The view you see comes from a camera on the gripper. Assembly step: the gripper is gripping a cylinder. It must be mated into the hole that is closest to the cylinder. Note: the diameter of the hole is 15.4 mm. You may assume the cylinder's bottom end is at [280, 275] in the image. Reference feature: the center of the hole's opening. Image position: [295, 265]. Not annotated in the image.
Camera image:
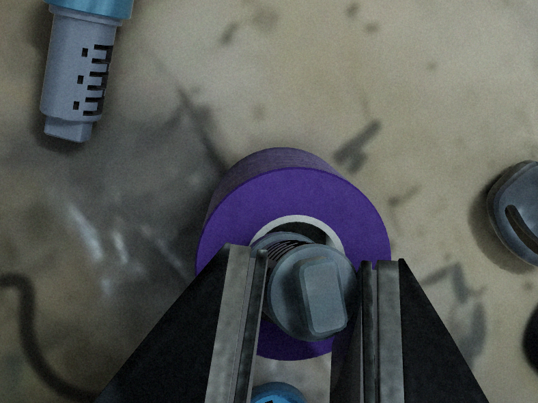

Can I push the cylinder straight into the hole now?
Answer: Not yet. Swing the cylinder's rear end 9 deg to the left and 9 deg away from the viewer, pivoting on its leading end. Shift the cylinder 3 mm to the right. Then slide it straight in.
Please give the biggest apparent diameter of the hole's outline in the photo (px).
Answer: 90
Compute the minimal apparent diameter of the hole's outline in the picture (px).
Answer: 86
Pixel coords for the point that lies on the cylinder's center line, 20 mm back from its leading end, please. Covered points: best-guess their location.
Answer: [305, 287]
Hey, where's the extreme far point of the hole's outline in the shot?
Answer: [305, 307]
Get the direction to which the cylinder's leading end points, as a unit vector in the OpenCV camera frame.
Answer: [-0.26, 0.13, 0.96]
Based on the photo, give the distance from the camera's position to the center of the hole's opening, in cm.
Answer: 11.5 cm
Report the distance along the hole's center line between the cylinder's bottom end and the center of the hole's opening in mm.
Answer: 4 mm
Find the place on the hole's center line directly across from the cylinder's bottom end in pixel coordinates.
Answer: [297, 271]
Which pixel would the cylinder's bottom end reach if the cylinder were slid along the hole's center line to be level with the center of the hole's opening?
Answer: [279, 269]
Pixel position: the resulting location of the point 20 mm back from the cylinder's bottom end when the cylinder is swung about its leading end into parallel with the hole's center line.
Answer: [289, 316]
